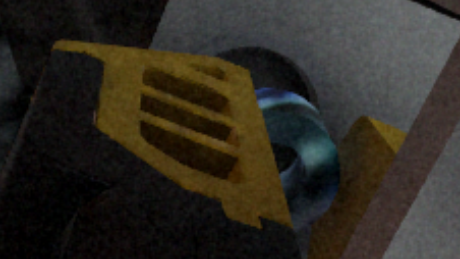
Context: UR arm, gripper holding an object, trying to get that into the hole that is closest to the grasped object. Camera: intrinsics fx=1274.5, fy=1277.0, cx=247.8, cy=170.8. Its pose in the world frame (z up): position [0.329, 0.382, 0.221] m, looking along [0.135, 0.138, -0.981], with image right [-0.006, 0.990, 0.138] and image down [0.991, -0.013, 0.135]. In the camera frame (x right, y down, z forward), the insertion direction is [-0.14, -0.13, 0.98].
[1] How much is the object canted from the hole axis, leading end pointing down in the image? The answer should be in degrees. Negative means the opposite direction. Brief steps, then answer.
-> Leading end at (267, 146)
10 mm back along its center line: (272, 167)
If it were straight, that would be at (278, 154)
The difference has a component of 12.8 px down in the image
At about 7.24 px/mm, that's 12.8 / 7.24 = 1.8 mm
Its rear end leans asin(1.8 / 10) = 10° that way, so its leading end points up in the image
Answer: -10

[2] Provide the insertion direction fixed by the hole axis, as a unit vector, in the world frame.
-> [0.00, 0.00, -1.00]

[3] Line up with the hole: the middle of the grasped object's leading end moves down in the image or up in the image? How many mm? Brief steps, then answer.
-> Leading end at (267, 146), hole at (249, 119)
Gap along the axis ≈ 17.9 mm
Pushed straight in, it lands at (250, 133)
Its miss has a component of 13.6 px down in the image
Scale that way ≈ 6.29 px/mm
Offset = 13.6 / 6.29 = 2.2 mm
Answer: up, 2.2 mm

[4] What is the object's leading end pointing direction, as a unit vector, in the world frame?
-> [-0.18, 0.08, -0.98]

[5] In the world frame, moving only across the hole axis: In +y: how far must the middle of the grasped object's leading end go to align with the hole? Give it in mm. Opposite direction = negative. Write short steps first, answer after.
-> Move right ≈ -0.2 mm, along [-0.01, 1.00, 0.00]
Move down in the image ≈ -2.2 mm, along [1.00, 0.01, 0.00]
y: -0.2 × 1.0 + -2.2 × 0.01 = -0.2 mm
Answer: -0.2

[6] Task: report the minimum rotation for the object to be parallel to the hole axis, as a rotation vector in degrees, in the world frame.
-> [-5, -10, 0]
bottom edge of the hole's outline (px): (249, 192)
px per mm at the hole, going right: 6.3
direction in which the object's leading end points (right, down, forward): [-0.06, -0.31, 0.95]
